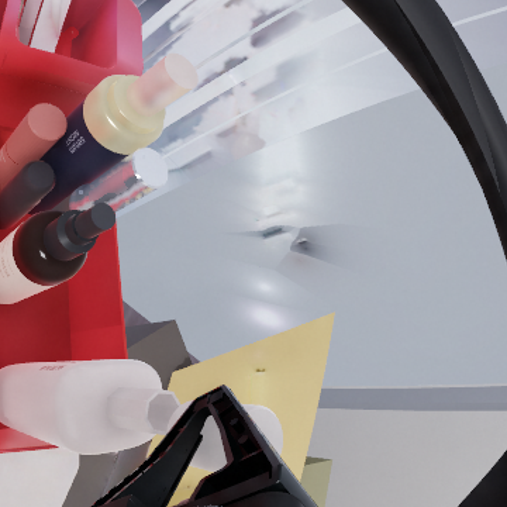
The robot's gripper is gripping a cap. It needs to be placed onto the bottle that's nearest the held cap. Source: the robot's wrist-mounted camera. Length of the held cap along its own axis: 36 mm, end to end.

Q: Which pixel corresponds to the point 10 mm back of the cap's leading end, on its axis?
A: x=210, y=435
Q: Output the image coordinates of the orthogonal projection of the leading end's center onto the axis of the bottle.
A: x=197, y=416
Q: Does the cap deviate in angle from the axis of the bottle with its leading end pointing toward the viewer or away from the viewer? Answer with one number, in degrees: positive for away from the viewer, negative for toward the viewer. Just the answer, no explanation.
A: 7
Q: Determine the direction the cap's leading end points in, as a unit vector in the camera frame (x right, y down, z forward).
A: [-0.55, 0.09, 0.83]
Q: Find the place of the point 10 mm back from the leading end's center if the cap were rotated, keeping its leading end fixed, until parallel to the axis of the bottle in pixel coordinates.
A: x=212, y=435
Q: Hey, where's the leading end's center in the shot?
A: x=194, y=433
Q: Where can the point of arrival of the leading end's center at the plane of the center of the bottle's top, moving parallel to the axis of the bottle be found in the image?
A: x=160, y=427
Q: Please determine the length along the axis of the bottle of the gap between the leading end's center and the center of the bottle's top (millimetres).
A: 22
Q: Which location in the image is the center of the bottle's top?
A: x=163, y=412
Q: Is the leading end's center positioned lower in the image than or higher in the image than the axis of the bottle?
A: lower
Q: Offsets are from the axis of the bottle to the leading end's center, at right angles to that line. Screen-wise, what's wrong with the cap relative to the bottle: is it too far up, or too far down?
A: It's too far down on the screen.
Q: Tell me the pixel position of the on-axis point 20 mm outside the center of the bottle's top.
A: x=194, y=415
